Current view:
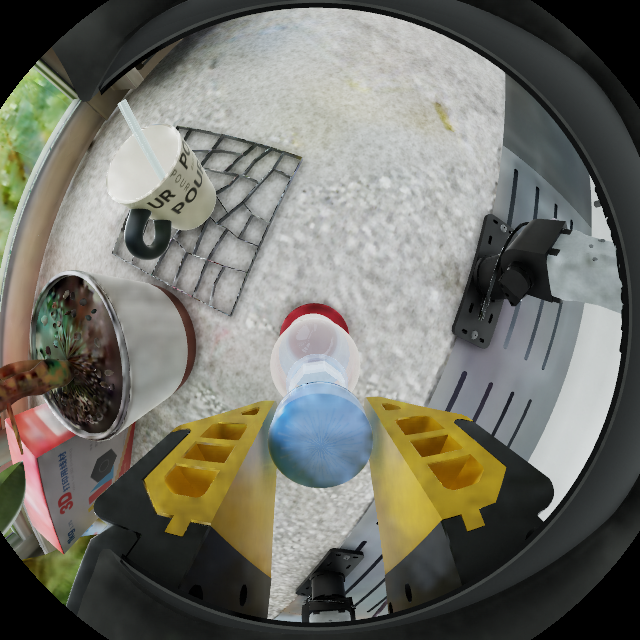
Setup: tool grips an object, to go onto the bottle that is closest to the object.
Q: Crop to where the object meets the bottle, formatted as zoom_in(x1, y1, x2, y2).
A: zoom_in(250, 330, 410, 490)
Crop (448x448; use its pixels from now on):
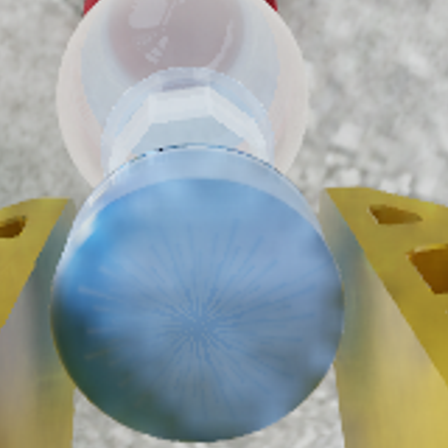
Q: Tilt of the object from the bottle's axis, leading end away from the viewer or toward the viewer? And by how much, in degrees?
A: 6° away
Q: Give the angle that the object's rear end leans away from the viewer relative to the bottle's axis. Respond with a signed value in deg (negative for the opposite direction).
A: -6
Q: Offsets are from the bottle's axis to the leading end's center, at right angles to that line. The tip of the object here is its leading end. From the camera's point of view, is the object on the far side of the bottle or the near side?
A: The far side
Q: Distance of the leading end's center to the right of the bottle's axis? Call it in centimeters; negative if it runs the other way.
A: 0.0
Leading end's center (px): [196, 266]
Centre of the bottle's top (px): [191, 186]
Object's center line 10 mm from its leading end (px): [196, 294]
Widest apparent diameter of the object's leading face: 255 px
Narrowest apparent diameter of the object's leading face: 234 px
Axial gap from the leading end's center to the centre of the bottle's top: 2.6 cm
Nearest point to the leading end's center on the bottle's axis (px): [197, 253]
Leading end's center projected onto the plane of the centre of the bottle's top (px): [190, 197]
